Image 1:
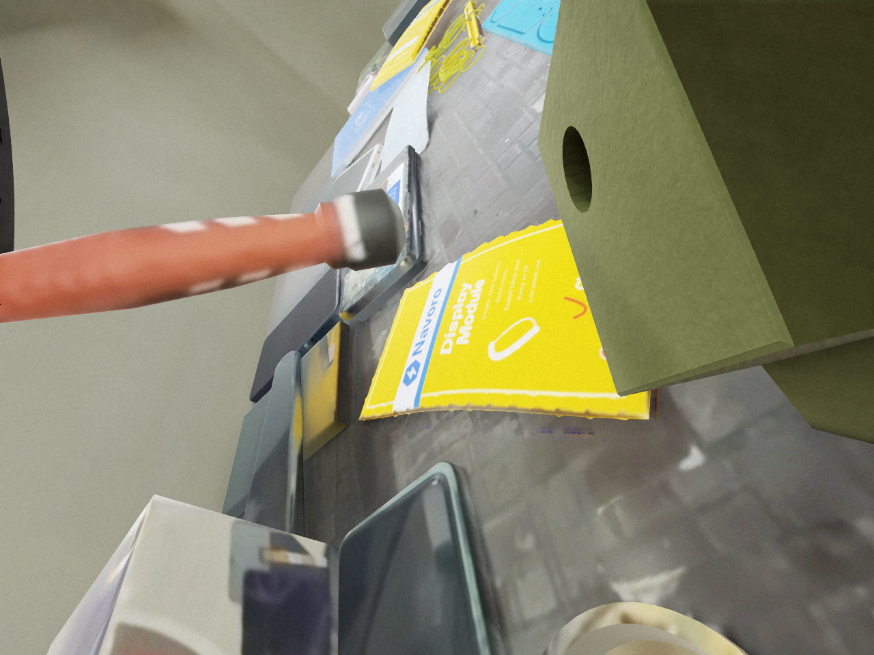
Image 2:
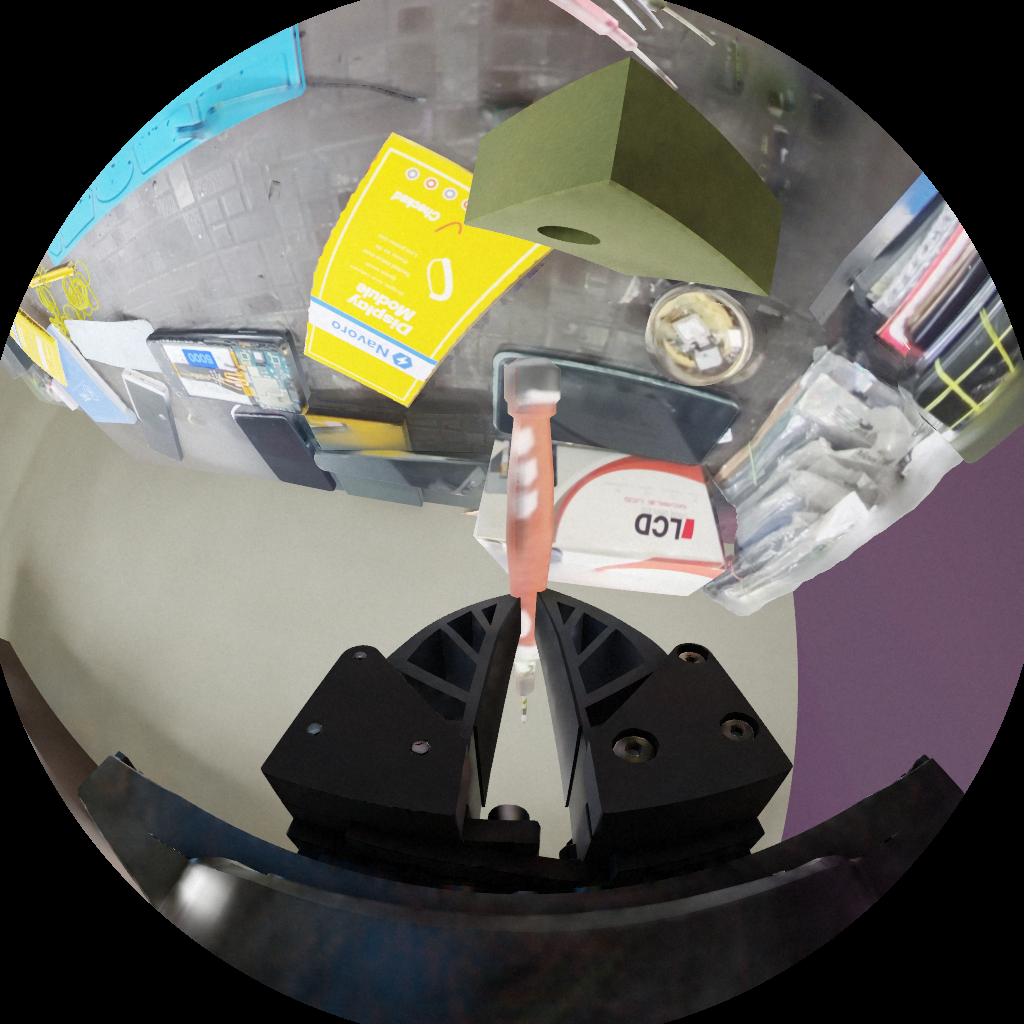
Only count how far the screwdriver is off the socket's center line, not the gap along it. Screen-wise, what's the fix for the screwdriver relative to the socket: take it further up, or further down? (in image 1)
Take it further up on the screen.
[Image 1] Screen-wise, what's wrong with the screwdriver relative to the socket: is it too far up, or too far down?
It's too far down on the screen.
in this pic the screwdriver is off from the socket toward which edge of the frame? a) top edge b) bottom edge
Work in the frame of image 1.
b
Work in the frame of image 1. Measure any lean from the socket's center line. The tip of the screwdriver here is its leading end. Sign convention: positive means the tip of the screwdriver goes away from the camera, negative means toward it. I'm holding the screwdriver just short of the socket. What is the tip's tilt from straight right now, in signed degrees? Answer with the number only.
13.5
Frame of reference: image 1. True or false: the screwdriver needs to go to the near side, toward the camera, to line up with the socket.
True
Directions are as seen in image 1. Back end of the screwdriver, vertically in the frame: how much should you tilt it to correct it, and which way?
5.4°, down
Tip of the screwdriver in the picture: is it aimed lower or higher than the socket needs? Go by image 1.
lower
